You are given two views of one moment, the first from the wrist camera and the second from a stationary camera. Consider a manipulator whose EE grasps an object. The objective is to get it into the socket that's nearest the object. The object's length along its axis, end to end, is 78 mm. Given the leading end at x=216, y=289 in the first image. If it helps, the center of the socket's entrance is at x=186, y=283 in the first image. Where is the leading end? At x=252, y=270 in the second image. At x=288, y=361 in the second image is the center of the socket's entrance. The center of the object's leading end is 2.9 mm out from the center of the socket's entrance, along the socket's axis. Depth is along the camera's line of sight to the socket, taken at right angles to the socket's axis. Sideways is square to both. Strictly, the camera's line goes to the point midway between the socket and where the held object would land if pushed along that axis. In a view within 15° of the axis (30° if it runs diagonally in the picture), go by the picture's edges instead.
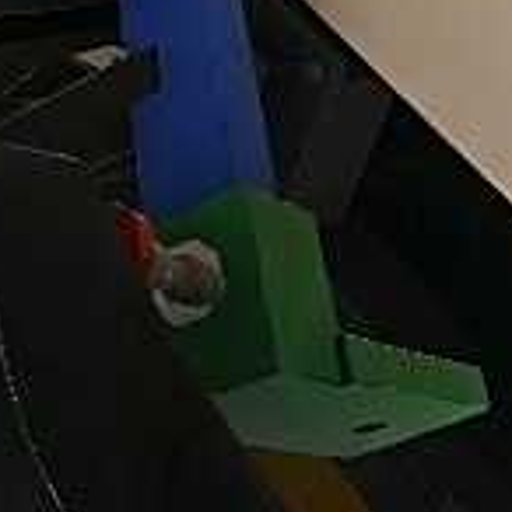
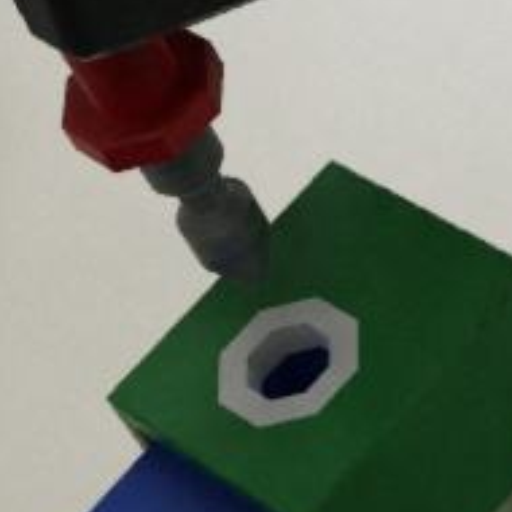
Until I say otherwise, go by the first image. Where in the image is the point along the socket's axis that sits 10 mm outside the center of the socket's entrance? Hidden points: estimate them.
x=136, y=266

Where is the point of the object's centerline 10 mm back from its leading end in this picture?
x=165, y=272

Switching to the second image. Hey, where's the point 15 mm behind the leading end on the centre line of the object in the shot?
x=171, y=141

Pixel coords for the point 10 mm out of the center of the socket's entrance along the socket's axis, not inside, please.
x=236, y=279

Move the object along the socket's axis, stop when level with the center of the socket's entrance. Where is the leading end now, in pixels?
x=266, y=293

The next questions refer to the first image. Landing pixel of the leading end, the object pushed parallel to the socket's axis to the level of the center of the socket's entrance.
x=230, y=293

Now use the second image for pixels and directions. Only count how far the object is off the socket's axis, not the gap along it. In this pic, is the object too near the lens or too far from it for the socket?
Too far
